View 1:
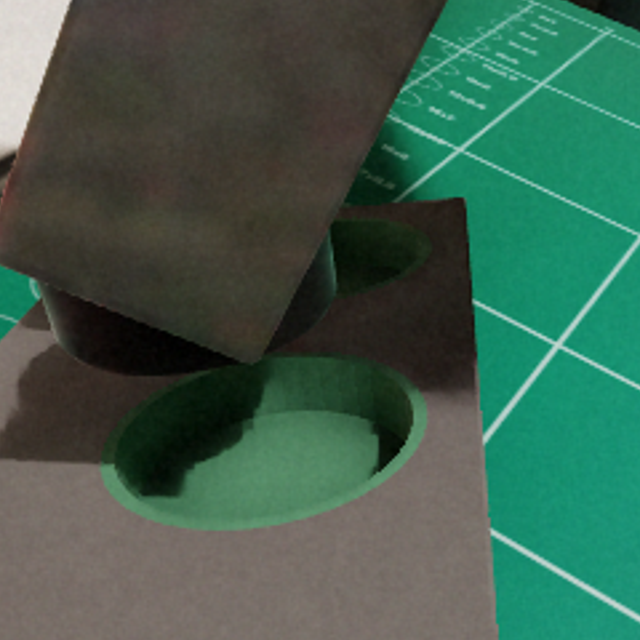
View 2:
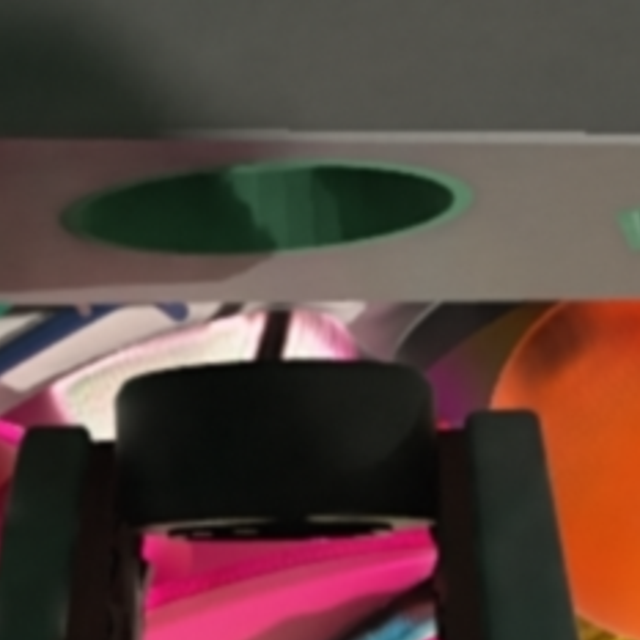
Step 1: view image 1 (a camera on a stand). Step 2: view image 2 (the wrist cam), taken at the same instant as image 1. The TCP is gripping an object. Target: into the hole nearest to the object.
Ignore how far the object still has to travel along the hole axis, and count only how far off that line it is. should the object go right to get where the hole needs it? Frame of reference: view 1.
yes
